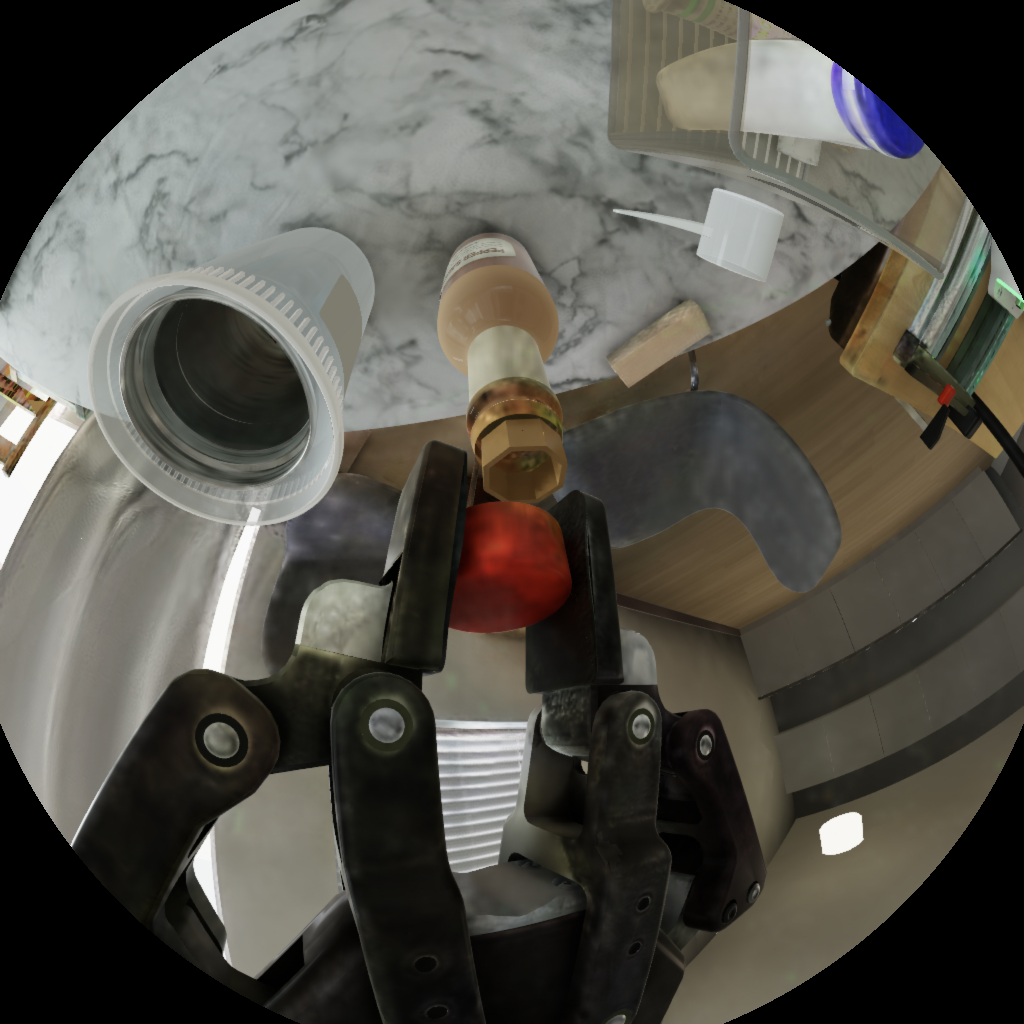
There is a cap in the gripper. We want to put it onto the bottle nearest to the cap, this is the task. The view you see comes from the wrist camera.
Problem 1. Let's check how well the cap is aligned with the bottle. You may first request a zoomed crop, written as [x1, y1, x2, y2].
[340, 320, 670, 650]
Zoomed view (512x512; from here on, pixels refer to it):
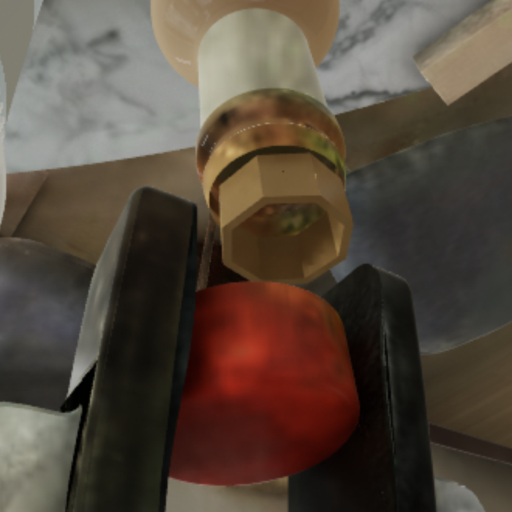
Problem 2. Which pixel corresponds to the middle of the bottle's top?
(287, 243)
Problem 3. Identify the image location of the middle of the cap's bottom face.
(240, 350)
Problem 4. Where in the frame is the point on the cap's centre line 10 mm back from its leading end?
(250, 417)
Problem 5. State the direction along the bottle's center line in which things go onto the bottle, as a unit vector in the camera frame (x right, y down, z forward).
[-0.10, -0.79, 0.61]
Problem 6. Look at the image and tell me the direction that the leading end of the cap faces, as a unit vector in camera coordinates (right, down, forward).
[-0.14, -0.70, 0.70]
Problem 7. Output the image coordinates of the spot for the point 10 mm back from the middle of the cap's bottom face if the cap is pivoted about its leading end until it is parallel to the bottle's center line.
(247, 422)
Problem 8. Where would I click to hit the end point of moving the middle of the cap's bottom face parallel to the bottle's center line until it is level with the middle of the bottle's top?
(230, 227)
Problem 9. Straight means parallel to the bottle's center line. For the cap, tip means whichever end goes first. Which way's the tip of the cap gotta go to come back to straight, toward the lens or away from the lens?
Toward
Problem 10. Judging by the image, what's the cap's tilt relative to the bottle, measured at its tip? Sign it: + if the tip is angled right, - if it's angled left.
-3°
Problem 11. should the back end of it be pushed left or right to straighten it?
left
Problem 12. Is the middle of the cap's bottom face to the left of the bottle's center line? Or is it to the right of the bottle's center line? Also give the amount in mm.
left, 8 mm
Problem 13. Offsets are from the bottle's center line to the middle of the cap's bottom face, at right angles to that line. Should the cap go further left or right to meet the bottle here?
right
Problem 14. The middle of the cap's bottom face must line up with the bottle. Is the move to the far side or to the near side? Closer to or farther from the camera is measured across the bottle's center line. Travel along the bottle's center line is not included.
far side
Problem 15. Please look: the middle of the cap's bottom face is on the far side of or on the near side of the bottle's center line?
near side
